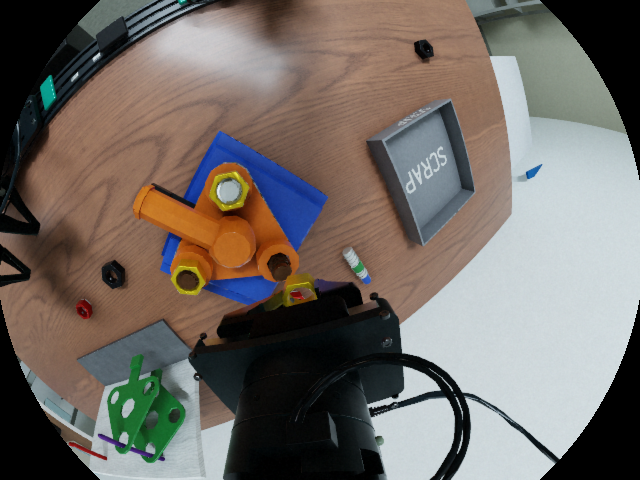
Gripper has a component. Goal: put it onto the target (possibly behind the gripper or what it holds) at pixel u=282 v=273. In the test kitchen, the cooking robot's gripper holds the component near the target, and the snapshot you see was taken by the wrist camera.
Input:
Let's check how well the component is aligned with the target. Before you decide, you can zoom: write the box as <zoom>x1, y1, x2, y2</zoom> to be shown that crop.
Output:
<zoom>240, 240, 340, 340</zoom>
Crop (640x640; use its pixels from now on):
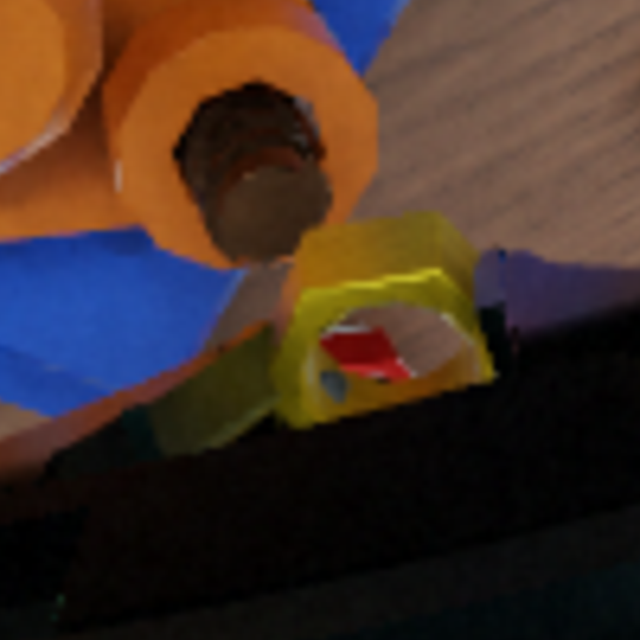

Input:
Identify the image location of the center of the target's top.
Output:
[273, 216]

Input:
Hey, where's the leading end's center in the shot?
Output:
[391, 312]

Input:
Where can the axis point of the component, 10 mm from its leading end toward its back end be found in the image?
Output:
[392, 353]

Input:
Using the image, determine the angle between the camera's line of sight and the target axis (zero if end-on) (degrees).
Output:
31°

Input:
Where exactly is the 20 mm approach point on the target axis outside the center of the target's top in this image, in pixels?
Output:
[306, 285]

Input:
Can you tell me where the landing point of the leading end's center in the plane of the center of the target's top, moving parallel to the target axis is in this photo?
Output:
[339, 219]

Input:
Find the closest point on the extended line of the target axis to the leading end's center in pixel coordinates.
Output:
[317, 310]

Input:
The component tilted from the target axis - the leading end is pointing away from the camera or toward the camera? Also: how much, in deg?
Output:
away, 7°

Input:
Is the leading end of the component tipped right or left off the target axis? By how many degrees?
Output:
right, 15°

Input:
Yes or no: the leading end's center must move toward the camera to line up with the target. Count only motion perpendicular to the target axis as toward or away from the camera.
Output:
yes

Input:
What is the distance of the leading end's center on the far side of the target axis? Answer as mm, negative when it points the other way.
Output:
5.8

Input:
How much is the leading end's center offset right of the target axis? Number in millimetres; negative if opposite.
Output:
8.6

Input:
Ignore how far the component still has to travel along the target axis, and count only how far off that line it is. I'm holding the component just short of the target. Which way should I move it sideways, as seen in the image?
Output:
Left.

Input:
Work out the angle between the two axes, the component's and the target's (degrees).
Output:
16°
